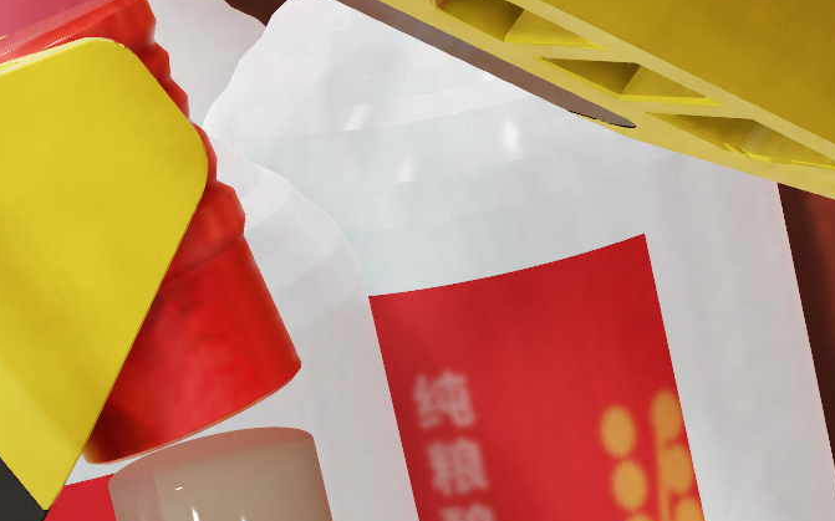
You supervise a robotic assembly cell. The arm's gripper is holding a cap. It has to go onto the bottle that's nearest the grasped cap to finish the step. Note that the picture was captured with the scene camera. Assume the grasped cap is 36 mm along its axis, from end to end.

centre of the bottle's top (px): (211, 462)
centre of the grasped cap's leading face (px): (196, 417)
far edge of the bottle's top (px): (204, 435)
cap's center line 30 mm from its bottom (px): (53, 105)
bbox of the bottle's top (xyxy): [108, 426, 313, 499]
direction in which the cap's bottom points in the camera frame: [0.40, 0.90, 0.18]
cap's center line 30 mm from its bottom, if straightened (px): (118, 89)
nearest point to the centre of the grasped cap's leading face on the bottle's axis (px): (201, 423)
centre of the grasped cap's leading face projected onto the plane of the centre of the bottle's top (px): (205, 456)
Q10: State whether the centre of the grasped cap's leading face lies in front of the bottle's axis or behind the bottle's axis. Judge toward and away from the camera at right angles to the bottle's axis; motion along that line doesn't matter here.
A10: behind
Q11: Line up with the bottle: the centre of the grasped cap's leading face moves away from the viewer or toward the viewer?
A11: toward
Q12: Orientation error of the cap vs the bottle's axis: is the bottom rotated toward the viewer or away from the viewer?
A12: toward
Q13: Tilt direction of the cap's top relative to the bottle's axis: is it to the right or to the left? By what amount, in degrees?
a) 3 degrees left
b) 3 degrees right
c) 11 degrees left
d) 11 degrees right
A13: c
